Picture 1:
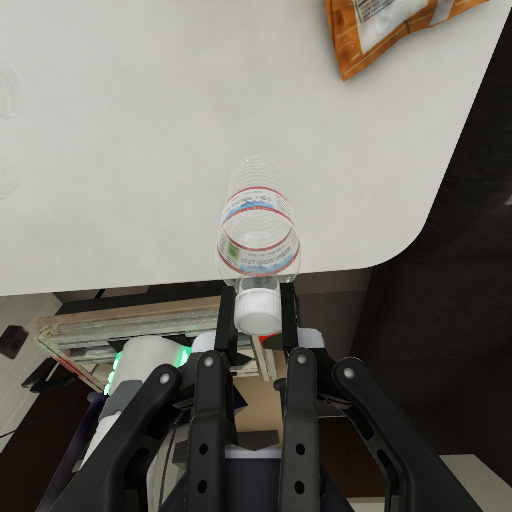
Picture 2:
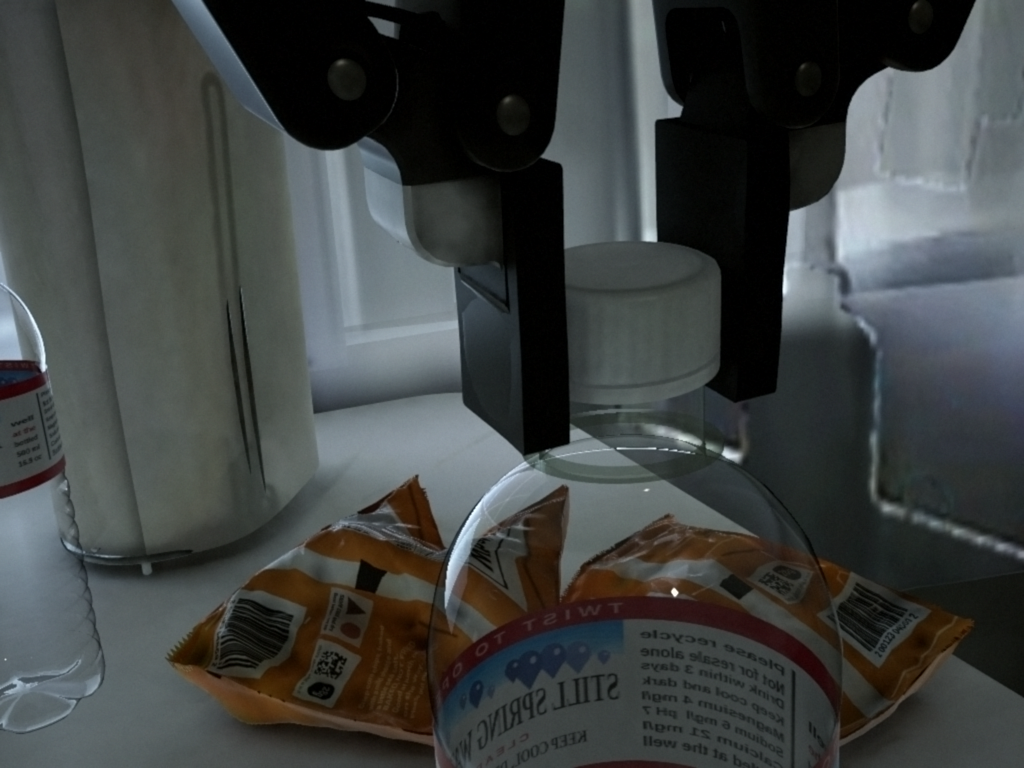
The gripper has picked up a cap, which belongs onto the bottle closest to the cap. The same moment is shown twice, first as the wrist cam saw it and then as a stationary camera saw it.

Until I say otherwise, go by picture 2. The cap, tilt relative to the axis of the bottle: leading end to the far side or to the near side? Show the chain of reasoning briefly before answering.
If it were straight, the cap would be seen about 75° from end-on
It's seen about 68° from end-on
Its rear end leans 75 - 68 = 7° to the near side, so its leading end points to the far side
=> far side

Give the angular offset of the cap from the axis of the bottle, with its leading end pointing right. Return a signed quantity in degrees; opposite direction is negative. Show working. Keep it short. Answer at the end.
Leading end at [619, 363]
10 mm back along its center line: [618, 297]
If it were straight, that would be at [616, 295]
The difference has a component of 1.4 px right
At about 7.16 px/mm, that's 1.4 / 7.16 = 0.2 mm
Its rear end leans asin(0.2 / 10) = 1° that way, so its leading end points left
=> -1
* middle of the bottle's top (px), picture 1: [259, 287]
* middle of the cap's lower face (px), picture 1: [259, 302]
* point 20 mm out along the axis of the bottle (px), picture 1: [259, 313]
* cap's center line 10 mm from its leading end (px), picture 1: [259, 317]
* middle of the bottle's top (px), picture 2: [621, 437]
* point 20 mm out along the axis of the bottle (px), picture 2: [616, 303]
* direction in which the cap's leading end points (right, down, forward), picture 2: [0.05, 0.92, 0.40]
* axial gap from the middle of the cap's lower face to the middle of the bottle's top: 11.3 mm
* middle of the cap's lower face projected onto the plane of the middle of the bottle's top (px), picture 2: [622, 438]
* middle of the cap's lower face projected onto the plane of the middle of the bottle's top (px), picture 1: [259, 288]
